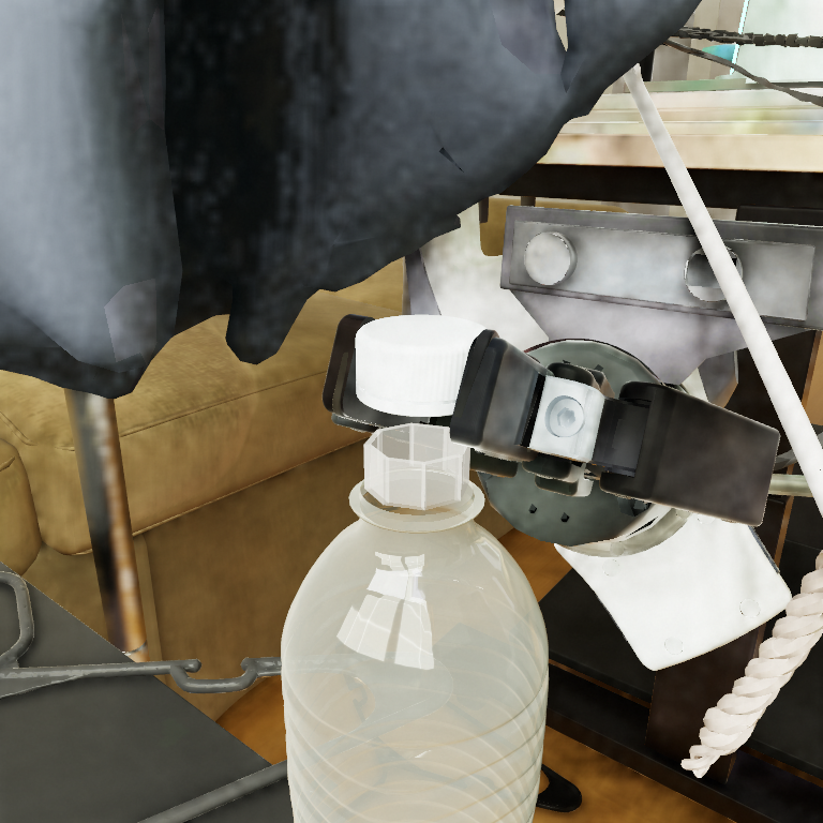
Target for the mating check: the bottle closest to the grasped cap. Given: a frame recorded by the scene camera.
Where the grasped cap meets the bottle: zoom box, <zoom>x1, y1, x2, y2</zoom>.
<zoom>300, 290, 550, 540</zoom>
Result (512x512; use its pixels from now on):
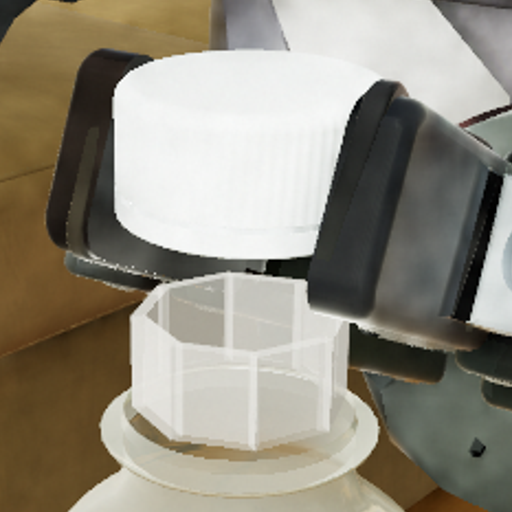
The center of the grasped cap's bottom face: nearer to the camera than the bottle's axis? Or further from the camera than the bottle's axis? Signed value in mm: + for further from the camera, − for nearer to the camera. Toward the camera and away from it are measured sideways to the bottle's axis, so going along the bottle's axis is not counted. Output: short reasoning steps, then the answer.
Leading end at (252, 210), bottle at (241, 311)
Gap along the axis ≈ 10.8 mm
Pushed straight on, it lands at (250, 305)
Its miss has a component of 6.4 px further from the camera
Scale that way ≈ 3.6 px/mm
Offset = 6.4 / 3.6 = 1.8 mm
Answer: 1.8
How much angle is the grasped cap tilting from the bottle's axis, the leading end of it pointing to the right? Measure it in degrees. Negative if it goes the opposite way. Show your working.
Leading end at (252, 210)
10 mm back along its center line: (253, 118)
If it were straight, that would be at (254, 117)
The difference has a component of 0.4 px to the left
At about 9.76 px/mm, that's 0.4 / 9.76 = 0.0 mm
Its tail end leans asin(0.0 / 10) = 0° that way
Answer: 0
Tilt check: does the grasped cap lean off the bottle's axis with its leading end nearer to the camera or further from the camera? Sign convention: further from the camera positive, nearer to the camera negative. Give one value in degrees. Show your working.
If it were straight, the grasped cap would be seen about 71° from end-on
It's seen about 70° from end-on
Its tail end leans 71 - 70 = 1° nearer to the camera, so its leading end points further from the camera
Answer: 1
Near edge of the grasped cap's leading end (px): (252, 260)
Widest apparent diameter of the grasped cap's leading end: 273 px
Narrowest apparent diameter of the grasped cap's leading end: 92 px
